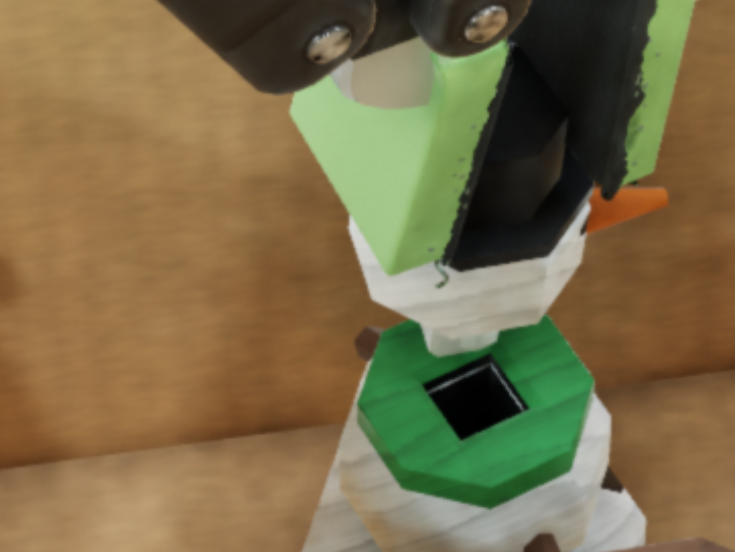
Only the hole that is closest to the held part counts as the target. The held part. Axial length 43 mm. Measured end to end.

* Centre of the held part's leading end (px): (452, 334)
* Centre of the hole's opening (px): (475, 390)
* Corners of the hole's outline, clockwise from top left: (413, 376), (492, 339), (538, 404), (458, 441)
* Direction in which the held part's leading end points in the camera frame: [-0.08, 0.56, 0.83]
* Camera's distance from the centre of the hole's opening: 53.2 cm

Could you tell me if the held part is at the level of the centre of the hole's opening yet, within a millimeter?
Yes
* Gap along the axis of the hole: 0.7 mm
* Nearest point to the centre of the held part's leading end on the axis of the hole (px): (475, 386)
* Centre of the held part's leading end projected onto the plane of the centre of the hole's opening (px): (452, 338)
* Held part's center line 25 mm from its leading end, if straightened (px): (453, 200)

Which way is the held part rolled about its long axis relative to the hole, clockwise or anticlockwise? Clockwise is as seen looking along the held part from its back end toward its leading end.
Clockwise

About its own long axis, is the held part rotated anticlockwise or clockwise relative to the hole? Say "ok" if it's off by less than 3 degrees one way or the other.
Clockwise

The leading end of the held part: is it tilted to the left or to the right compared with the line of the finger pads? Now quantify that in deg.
Right, 1.6 degrees

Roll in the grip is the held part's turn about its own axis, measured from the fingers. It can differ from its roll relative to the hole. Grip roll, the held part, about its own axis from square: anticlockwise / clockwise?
Clockwise

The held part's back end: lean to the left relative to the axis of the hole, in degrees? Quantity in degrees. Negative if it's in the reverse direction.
-4.5

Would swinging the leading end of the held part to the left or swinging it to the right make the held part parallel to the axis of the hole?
Right

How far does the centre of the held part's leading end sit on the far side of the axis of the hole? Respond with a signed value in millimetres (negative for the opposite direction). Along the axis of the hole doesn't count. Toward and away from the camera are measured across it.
7.1

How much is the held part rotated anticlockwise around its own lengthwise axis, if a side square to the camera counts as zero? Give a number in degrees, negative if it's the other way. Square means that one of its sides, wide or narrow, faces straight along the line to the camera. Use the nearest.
21.8
